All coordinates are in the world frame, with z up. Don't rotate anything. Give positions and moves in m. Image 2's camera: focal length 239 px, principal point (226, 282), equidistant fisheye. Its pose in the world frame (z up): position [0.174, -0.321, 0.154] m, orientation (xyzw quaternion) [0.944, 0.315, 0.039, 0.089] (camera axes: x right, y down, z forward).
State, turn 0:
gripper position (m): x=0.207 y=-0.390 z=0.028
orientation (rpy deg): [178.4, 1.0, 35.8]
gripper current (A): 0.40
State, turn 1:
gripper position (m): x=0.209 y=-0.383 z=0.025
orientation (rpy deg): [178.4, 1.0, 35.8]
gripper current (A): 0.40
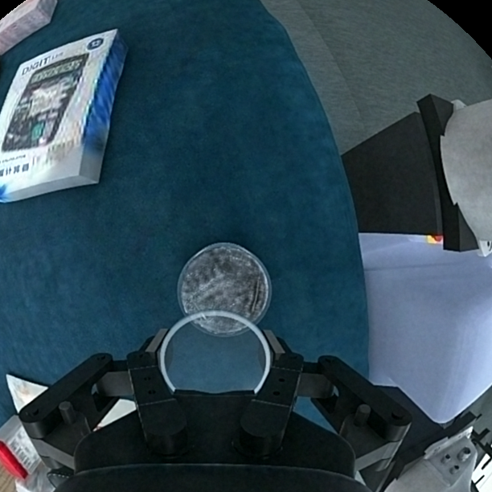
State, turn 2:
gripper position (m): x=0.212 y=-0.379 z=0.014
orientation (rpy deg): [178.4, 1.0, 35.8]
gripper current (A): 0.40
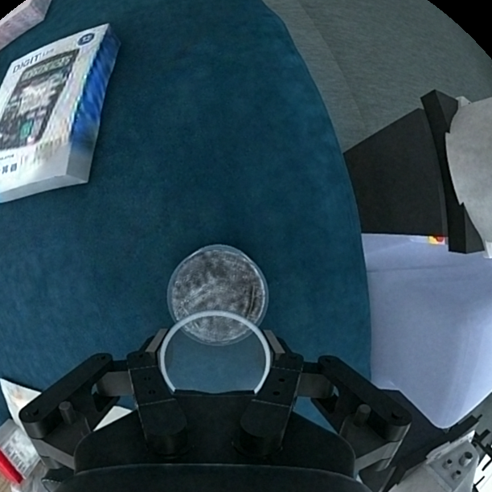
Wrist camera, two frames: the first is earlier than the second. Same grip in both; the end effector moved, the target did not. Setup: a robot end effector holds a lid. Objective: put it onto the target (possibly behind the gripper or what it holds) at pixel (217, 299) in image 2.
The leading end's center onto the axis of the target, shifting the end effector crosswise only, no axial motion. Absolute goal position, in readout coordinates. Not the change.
x=0.194 y=-0.353 z=0.014
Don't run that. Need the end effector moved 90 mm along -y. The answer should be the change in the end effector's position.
x=0.000 y=-0.090 z=0.000
